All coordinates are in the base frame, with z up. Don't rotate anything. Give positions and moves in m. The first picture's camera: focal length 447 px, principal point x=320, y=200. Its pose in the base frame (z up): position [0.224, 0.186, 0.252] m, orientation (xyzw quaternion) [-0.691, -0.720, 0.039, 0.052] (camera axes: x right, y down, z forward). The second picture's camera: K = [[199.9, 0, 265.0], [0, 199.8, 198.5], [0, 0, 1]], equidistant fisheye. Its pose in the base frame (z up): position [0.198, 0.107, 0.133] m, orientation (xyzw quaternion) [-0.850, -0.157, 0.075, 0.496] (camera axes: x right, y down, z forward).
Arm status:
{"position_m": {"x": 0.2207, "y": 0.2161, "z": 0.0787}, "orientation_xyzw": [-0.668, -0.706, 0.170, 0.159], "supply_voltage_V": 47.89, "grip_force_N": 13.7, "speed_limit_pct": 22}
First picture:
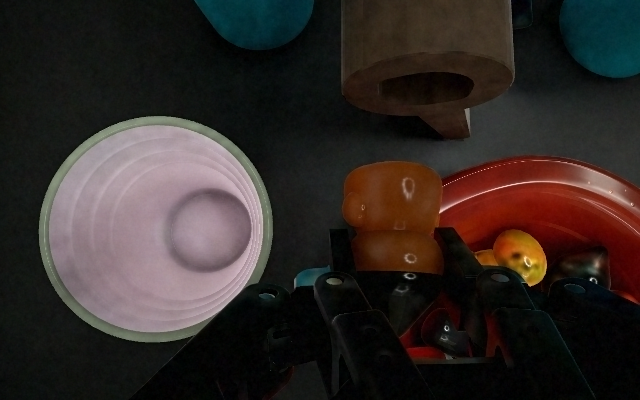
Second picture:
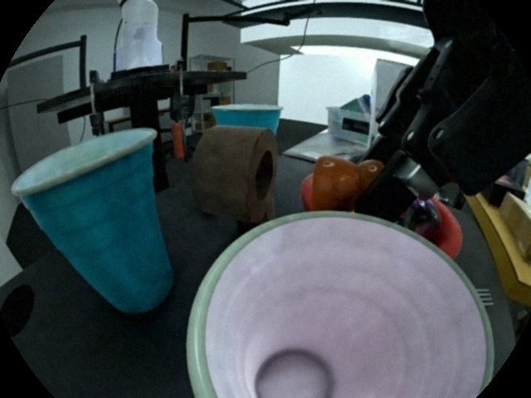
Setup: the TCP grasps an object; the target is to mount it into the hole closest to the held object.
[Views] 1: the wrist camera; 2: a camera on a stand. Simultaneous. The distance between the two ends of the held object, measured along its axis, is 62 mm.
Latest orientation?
[-0.668, -0.706, 0.170, 0.159]
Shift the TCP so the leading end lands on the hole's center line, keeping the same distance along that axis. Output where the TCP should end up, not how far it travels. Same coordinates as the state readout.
{"x": 0.2202, "y": 0.2316, "z": 0.0725}
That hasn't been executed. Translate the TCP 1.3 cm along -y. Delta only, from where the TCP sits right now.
{"x": 0.0000, "y": -0.0130, "z": 0.0000}
